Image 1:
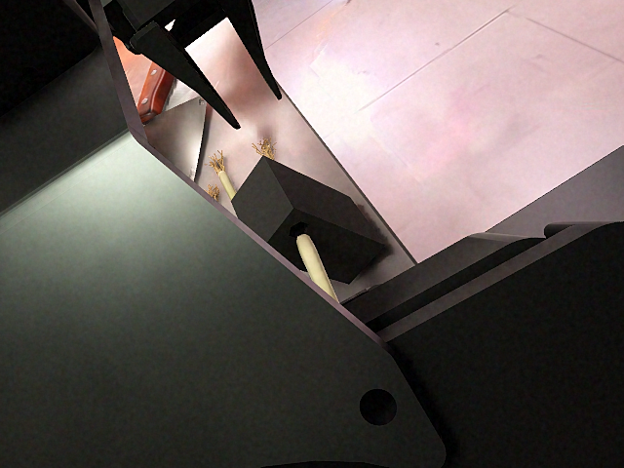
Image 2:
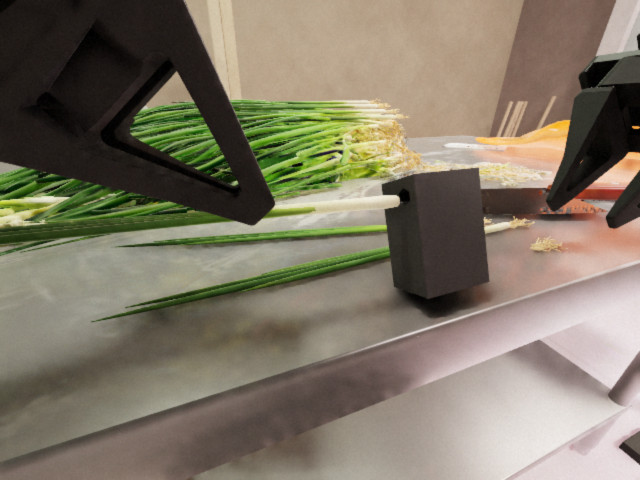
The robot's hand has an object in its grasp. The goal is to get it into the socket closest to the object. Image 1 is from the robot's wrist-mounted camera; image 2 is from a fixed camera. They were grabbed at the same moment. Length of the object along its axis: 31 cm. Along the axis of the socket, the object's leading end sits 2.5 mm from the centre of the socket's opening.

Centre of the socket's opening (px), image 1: (298, 230)
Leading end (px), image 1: (301, 236)
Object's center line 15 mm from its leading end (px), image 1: (312, 261)
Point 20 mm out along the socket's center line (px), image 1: (316, 261)
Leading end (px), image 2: (399, 200)
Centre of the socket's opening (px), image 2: (404, 196)
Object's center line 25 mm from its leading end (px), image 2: (354, 204)
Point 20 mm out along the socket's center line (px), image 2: (370, 201)
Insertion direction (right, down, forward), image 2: [0.94, -0.16, 0.31]
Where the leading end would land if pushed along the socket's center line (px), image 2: (403, 200)
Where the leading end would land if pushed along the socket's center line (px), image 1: (299, 233)
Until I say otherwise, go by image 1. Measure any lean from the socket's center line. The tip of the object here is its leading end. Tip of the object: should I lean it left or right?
Left.
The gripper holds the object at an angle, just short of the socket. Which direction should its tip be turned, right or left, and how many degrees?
Left, 4.0 degrees
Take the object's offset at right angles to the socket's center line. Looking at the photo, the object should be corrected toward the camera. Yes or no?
Yes
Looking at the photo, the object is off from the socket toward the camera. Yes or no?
No
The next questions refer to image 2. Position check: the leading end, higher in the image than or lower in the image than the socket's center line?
Lower
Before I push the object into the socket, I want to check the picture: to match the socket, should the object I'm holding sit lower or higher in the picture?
higher
